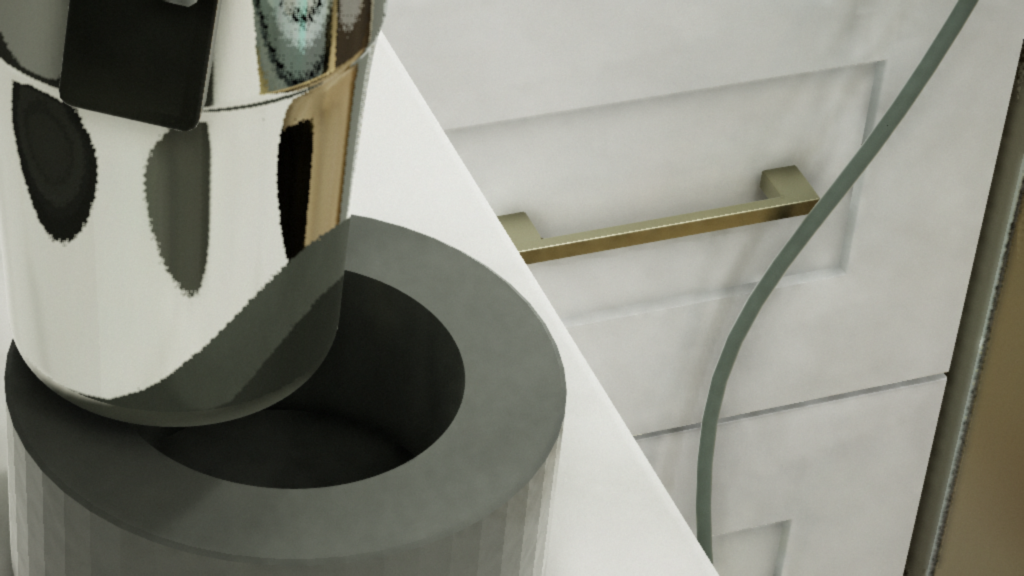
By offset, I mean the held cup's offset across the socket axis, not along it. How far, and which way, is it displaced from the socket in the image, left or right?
19.8 mm left

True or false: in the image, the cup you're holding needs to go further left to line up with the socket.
False

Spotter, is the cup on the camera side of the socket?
No

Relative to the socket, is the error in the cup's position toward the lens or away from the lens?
Away from the lens

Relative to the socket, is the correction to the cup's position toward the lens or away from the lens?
Toward the lens
